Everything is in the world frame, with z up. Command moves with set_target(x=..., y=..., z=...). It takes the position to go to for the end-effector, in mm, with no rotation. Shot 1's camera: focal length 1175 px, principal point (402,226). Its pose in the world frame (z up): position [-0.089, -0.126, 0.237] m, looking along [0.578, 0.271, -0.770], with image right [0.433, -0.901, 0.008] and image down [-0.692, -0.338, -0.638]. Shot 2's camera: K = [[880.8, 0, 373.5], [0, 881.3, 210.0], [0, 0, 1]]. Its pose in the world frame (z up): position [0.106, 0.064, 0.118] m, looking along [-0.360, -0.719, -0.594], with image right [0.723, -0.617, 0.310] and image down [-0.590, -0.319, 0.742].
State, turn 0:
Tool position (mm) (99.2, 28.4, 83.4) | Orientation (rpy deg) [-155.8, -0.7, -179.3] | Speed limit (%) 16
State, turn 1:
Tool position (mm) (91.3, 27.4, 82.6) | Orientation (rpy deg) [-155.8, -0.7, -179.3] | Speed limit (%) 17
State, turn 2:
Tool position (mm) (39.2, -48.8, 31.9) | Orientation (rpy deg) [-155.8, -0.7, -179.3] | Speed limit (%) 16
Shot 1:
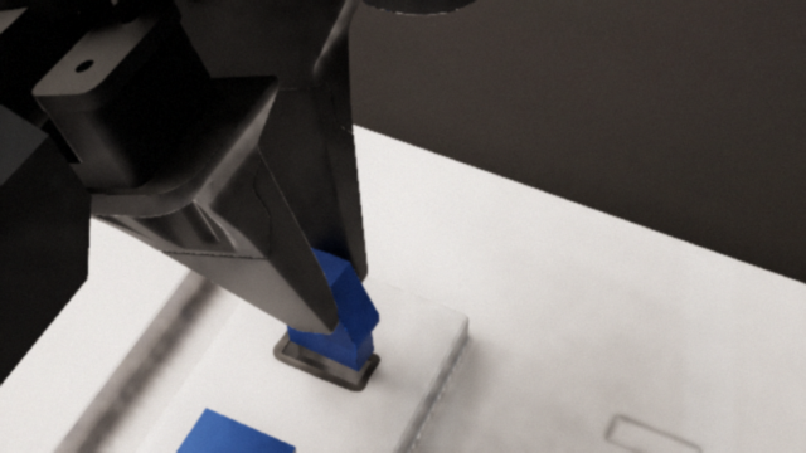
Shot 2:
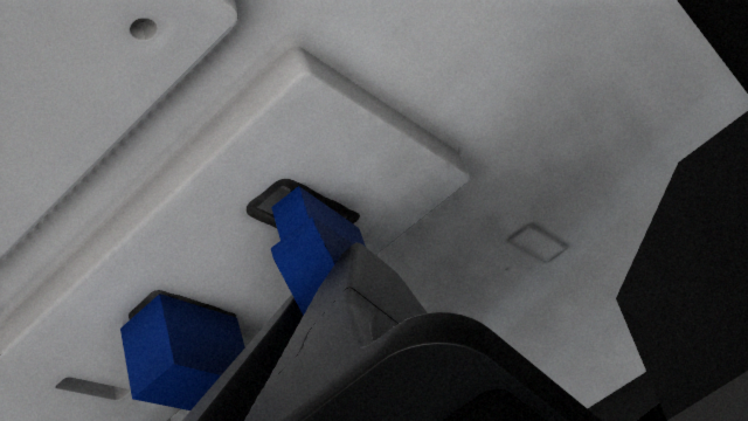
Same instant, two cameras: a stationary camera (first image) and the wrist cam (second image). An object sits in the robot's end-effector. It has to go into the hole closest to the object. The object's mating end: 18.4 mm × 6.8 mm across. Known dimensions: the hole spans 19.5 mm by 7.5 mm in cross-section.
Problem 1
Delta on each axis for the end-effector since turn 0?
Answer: (-60.0, -77.2, -51.5)
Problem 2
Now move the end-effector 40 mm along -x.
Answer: set_target(x=-0.8, y=-48.8, z=31.9)
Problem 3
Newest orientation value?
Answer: [-155.8, -0.7, -179.3]
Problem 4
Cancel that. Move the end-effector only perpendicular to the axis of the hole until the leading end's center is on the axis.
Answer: set_target(x=37.3, y=-48.3, z=31.9)
